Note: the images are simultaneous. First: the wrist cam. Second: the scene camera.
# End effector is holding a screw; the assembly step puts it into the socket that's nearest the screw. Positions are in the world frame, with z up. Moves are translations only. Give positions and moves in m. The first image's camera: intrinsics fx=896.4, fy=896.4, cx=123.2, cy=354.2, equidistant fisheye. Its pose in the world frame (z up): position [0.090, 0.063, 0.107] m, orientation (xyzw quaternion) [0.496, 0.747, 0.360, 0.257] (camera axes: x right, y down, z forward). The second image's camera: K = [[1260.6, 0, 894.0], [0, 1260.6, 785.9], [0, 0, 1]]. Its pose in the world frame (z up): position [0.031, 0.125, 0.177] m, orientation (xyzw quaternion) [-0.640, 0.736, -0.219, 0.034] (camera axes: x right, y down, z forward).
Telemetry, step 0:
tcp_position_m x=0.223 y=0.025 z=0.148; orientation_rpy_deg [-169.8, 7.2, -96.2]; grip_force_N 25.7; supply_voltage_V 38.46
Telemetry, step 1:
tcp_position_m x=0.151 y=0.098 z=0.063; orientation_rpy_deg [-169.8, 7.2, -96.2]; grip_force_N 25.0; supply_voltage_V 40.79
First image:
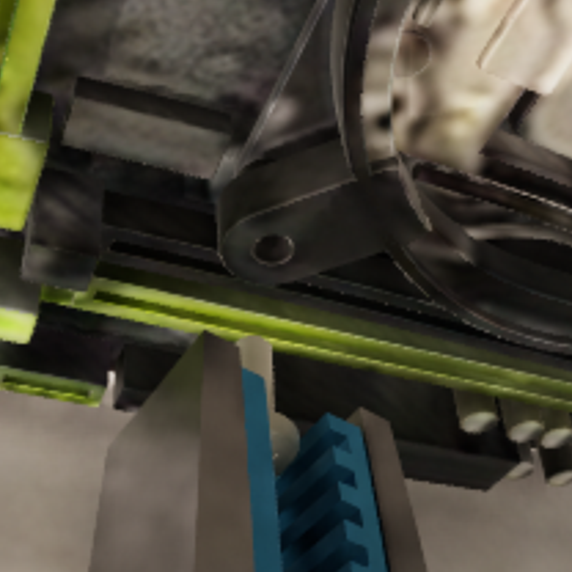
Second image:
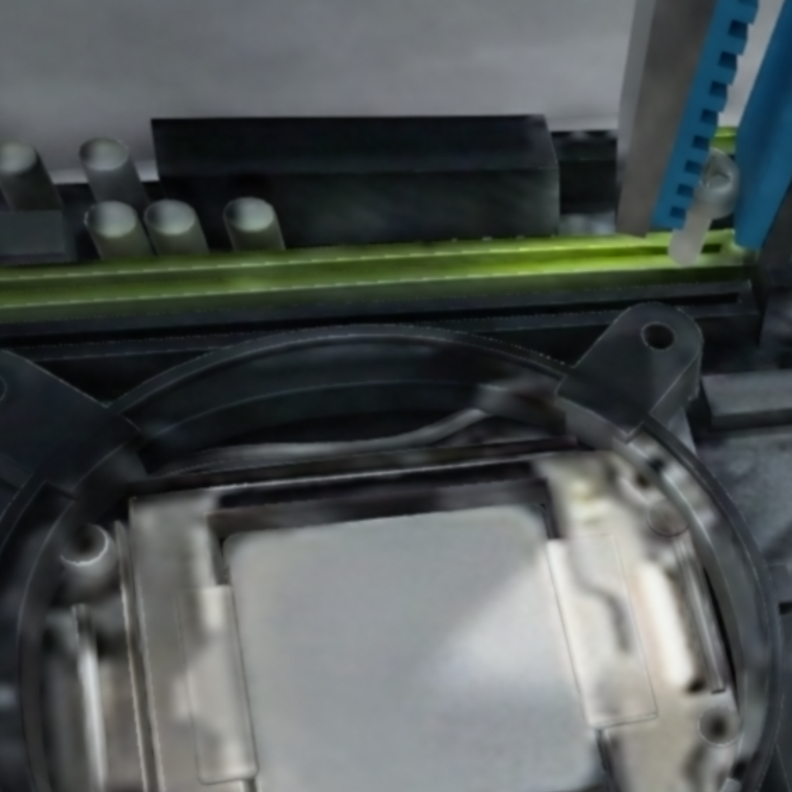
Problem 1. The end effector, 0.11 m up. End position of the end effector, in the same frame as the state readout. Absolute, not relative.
x=0.151 y=0.098 z=0.173

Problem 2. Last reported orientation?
[-169.8, 7.2, -96.2]

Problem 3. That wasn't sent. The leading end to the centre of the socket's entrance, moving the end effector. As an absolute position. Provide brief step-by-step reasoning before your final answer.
Now at x=0.151 y=0.098 z=0.063
Move by x=-0.002 y=0.002 z=-0.013
x: 0.151 - 0.002 = 0.149
y: 0.098 + 0.002 = 0.100
z: 0.063 - 0.013 = 0.050
So: x=0.149 y=0.100 z=0.050

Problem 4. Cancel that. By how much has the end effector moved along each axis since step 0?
x=-0.072 y=0.073 z=-0.085
